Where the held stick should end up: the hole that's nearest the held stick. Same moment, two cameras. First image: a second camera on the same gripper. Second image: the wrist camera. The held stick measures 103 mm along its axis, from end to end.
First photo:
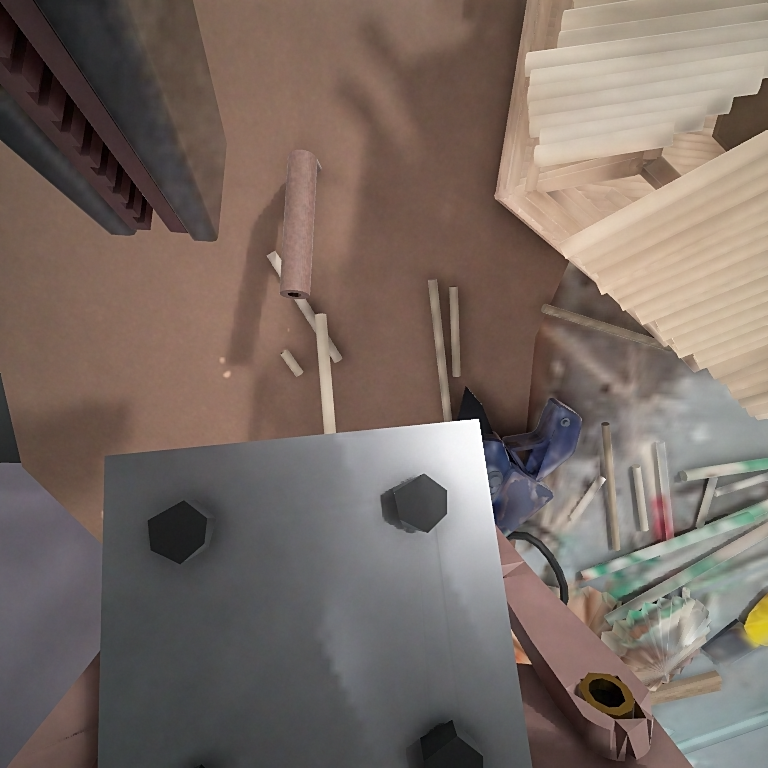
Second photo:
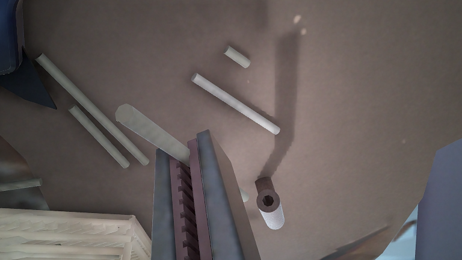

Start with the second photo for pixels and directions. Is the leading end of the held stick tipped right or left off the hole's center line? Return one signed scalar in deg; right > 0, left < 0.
7
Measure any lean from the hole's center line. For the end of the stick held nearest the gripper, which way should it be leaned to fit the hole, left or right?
right
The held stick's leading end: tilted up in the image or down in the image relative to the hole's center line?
up
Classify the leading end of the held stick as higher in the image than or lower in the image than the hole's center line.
higher
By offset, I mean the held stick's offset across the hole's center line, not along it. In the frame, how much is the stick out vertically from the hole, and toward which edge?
1 mm, toward the top edge
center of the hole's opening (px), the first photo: [294, 294]
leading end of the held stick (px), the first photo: [320, 315]
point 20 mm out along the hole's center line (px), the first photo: [291, 348]
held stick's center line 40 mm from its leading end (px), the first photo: [329, 421]
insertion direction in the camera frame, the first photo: [0.03, -0.99, 0.12]
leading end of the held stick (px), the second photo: [244, 197]
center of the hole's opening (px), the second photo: [268, 200]
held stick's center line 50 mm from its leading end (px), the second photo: [207, 171]
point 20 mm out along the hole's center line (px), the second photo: [264, 190]
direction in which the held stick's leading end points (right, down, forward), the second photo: [0.28, 0.33, 0.90]
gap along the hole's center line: 6 mm
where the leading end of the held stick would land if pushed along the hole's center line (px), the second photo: [246, 199]
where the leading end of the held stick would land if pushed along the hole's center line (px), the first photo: [321, 299]
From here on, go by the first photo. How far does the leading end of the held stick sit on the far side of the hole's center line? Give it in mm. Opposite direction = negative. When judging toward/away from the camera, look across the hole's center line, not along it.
3
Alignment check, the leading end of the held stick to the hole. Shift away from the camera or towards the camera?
towards
